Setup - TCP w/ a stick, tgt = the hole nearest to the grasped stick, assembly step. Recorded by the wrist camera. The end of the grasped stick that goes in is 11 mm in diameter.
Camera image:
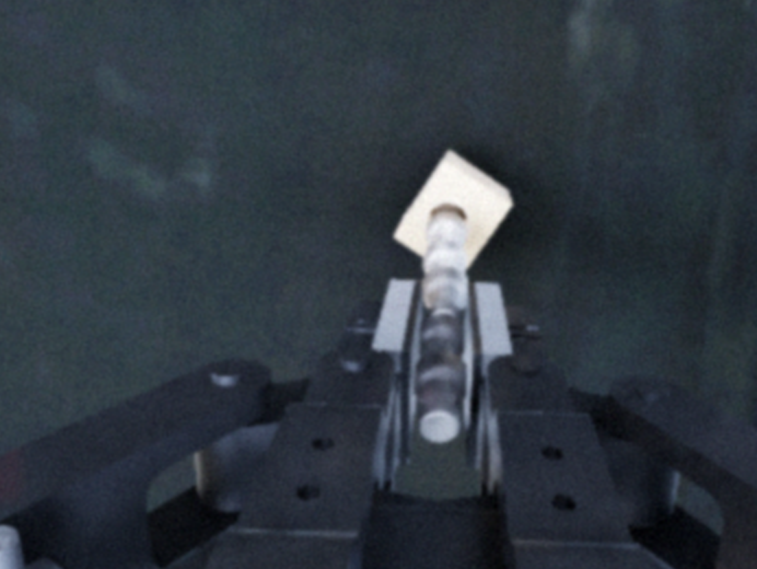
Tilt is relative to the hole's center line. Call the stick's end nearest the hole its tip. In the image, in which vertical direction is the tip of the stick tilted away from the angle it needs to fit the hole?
Up
